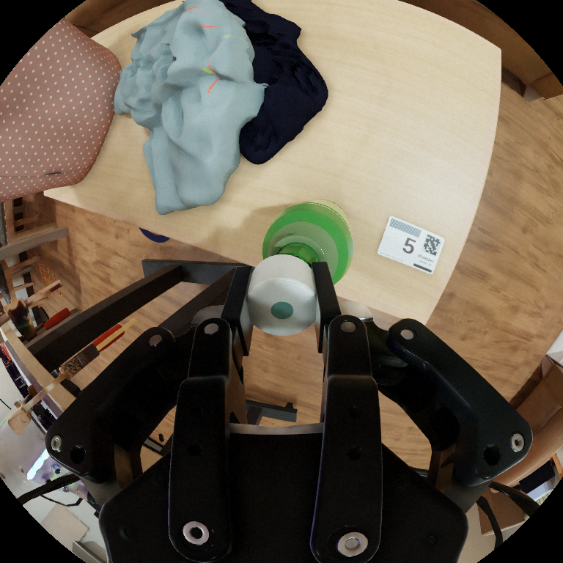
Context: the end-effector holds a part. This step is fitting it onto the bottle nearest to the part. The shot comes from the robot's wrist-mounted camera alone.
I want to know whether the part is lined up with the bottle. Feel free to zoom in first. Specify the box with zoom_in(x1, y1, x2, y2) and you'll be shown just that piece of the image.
zoom_in(240, 210, 340, 310)
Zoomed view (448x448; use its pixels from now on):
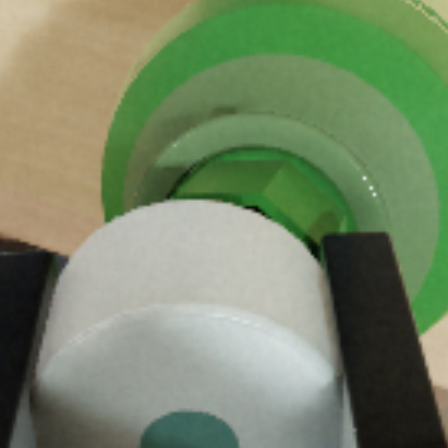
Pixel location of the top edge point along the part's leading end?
[193, 195]
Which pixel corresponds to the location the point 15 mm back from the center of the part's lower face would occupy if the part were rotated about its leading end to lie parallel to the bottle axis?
[154, 382]
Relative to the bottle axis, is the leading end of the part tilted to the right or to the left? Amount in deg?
left, 13°
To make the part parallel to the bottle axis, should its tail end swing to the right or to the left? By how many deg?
left, 13°
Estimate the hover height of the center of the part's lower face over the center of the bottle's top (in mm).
5.0 mm
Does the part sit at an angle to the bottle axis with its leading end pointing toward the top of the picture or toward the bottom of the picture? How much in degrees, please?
up, 11°
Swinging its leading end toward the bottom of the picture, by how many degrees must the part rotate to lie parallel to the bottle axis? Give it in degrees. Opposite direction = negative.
11
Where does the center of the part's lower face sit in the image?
[193, 324]
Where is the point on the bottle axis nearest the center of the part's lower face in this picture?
[215, 313]
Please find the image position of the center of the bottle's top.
[225, 296]
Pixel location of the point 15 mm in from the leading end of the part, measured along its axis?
[190, 412]
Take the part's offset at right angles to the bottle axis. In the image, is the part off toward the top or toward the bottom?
Bottom
